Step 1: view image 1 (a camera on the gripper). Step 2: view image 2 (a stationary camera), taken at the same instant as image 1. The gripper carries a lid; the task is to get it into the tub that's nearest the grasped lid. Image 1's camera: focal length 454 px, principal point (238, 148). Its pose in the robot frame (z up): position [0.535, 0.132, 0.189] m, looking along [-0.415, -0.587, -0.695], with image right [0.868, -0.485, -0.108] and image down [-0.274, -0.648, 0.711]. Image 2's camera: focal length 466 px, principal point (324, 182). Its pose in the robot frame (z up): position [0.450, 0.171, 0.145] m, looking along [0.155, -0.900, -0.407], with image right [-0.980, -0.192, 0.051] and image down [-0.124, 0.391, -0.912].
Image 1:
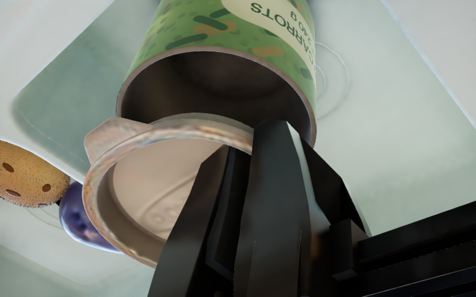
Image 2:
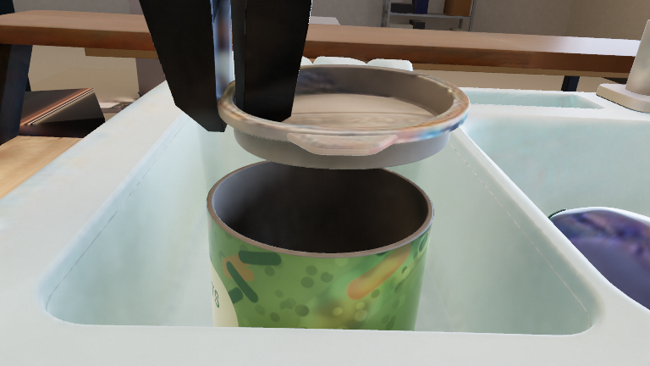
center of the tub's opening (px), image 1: (215, 132)
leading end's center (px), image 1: (201, 189)
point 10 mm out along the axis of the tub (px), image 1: (210, 155)
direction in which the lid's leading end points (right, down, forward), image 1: [0.11, -0.66, 0.74]
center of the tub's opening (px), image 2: (320, 195)
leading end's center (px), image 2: (341, 127)
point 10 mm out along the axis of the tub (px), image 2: (322, 162)
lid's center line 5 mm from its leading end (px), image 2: (342, 109)
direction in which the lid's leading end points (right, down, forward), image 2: [-0.01, 0.89, 0.45]
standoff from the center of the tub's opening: 19.0 mm
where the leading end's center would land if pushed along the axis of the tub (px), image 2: (337, 191)
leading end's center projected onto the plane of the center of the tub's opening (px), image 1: (211, 144)
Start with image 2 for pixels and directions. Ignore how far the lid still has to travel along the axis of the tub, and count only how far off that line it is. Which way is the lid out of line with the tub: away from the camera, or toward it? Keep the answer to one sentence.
It is out of line away from the camera.
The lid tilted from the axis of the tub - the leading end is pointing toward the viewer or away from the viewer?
away
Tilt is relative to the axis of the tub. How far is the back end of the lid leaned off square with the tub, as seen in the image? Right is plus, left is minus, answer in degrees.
-2°
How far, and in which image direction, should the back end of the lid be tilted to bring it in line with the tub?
2° to the right
